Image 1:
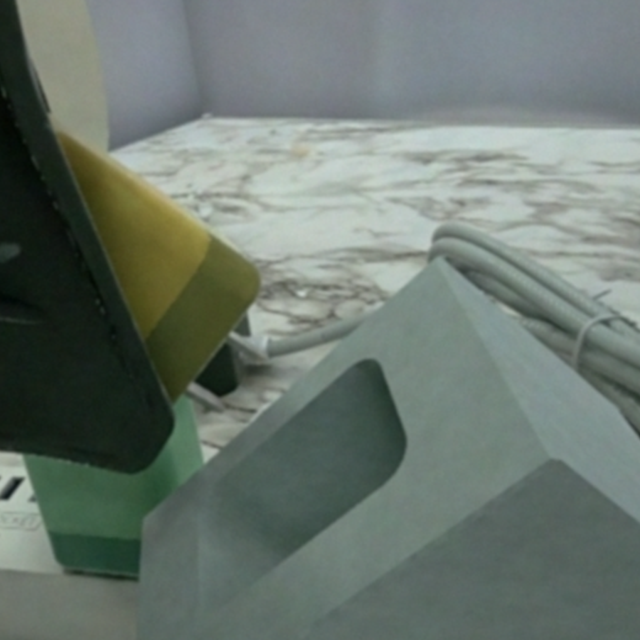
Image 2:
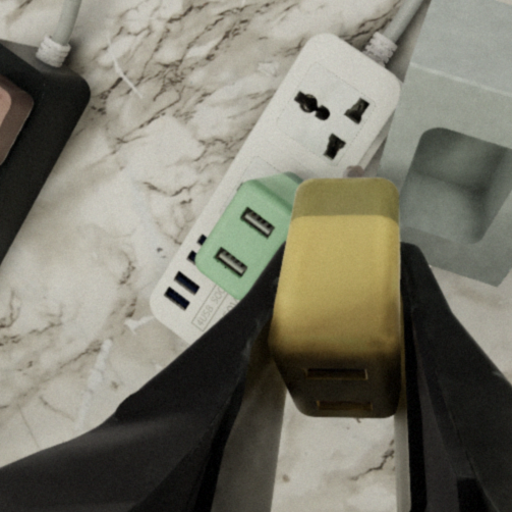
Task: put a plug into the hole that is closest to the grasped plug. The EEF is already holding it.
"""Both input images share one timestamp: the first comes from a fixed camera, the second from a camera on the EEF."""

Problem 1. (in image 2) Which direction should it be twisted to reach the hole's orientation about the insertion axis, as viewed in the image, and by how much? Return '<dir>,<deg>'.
clockwise,14
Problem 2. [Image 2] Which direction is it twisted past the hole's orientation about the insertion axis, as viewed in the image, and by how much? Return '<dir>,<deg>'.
counterclockwise,14
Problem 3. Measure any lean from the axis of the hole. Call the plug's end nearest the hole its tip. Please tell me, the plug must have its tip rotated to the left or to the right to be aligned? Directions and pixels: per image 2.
To the right.
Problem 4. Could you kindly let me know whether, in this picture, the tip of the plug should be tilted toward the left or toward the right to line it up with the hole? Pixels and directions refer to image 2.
The tip should be tilted toward the right.
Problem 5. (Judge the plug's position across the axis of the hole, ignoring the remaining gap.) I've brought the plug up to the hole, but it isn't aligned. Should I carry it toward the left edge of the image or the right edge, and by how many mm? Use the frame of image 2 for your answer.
The right edge, 29.4 mm
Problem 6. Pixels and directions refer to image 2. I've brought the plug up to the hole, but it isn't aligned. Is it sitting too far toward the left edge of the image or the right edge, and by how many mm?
The left edge, 29.4 mm
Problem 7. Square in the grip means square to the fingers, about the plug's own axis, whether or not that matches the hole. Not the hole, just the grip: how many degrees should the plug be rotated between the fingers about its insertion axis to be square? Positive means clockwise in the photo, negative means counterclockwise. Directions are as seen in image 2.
6°
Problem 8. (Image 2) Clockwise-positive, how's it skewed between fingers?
-6°
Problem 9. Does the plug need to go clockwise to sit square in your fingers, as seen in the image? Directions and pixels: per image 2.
Yes
